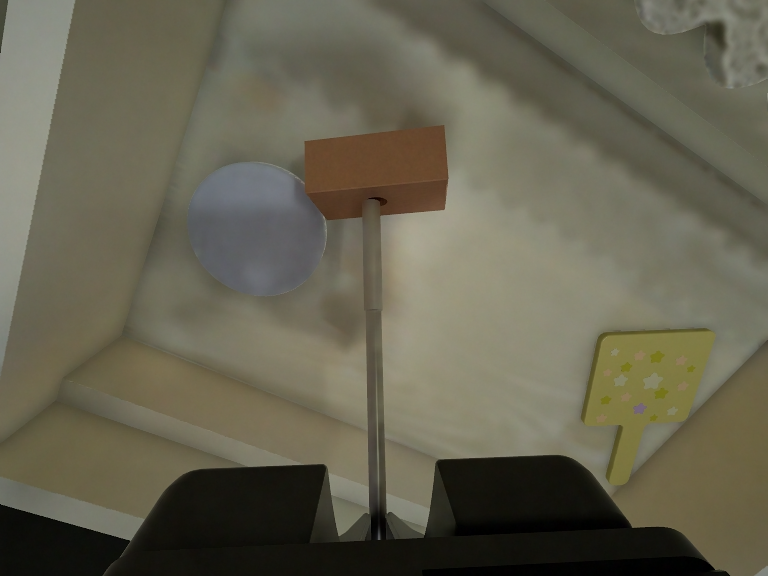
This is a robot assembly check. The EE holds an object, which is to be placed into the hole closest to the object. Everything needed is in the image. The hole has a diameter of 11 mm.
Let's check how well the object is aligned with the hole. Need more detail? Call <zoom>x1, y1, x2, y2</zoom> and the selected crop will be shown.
<zoom>300, 160, 410, 270</zoom>
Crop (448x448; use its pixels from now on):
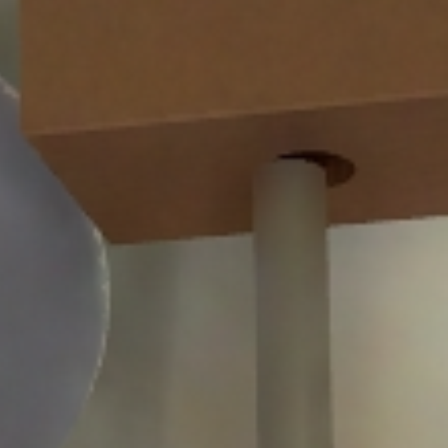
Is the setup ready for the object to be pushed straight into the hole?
No. Move the object 2 mm right and 6 mm to the far side. Then guide it straight in.
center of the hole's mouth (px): (308, 171)
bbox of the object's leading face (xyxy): [252, 159, 326, 189]
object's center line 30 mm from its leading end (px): (295, 433)
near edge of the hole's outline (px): (308, 151)
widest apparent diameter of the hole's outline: 94 px
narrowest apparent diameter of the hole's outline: 39 px
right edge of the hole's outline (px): (355, 170)
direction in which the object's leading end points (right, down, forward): [-0.03, -0.98, 0.18]
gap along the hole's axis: 3 mm
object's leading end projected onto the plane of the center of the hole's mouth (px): (288, 149)
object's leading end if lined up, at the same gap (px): (309, 195)
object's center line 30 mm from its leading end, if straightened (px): (299, 434)
